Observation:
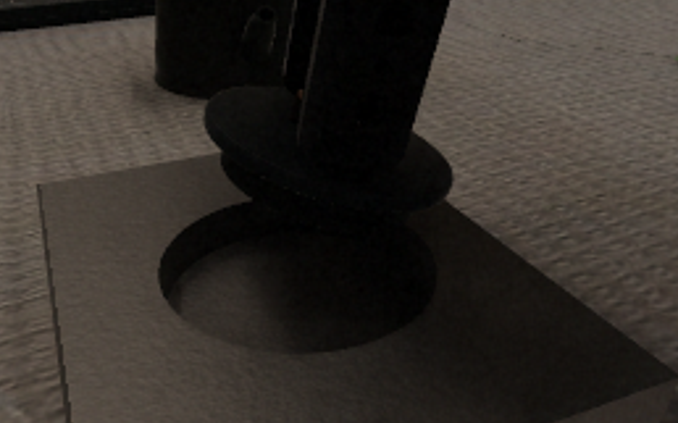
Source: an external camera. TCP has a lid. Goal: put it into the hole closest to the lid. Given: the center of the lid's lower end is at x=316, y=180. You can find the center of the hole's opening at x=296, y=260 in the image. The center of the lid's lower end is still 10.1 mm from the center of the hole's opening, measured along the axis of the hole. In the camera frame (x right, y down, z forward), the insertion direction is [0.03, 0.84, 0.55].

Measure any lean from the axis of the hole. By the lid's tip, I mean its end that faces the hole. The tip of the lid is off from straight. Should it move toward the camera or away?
away
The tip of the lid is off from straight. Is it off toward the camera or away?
toward
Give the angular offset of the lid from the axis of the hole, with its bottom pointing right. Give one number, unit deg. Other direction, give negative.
-16
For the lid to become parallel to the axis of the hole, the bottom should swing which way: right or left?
right
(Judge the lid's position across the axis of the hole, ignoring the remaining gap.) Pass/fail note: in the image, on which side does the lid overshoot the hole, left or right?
Right
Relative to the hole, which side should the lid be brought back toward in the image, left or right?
Left
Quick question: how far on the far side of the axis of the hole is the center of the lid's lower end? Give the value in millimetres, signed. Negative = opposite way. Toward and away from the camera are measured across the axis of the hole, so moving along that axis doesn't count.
+20.4
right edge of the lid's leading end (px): x=410, y=205
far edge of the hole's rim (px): x=298, y=196
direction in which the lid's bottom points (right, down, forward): [-0.25, 0.82, 0.51]
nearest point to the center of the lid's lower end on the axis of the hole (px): x=296, y=222
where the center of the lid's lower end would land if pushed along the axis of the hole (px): x=315, y=216
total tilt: 16 degrees
